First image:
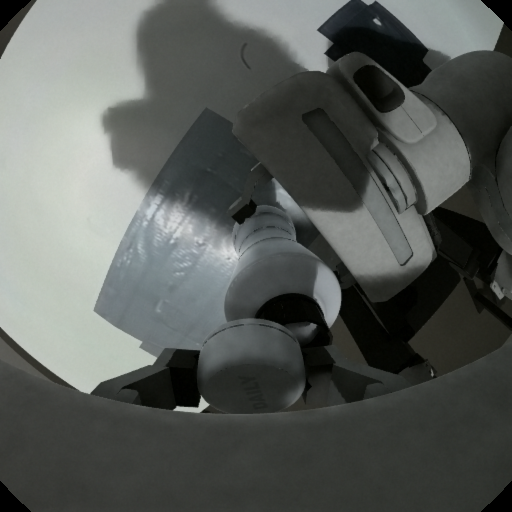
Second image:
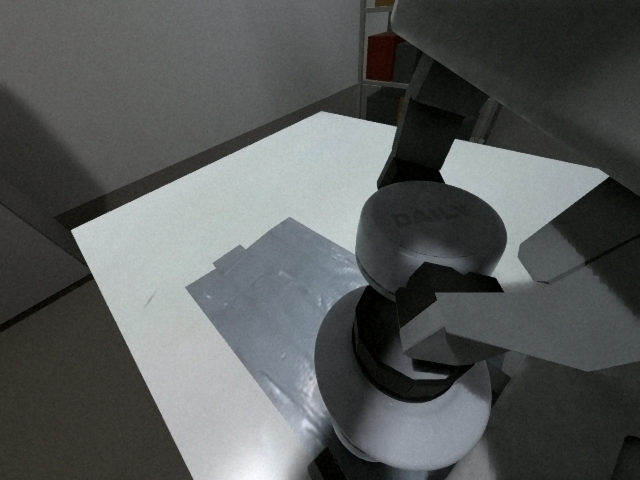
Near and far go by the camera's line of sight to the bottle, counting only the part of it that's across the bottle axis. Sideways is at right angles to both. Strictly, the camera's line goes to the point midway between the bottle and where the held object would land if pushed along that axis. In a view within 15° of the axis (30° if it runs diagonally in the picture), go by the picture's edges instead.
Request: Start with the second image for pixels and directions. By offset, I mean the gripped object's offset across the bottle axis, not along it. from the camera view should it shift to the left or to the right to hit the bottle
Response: to the right

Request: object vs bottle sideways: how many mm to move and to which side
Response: 6.7 mm, right

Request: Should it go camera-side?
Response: Yes.

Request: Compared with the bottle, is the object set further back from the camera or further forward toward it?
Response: Further back

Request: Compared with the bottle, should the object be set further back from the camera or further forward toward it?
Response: Further forward
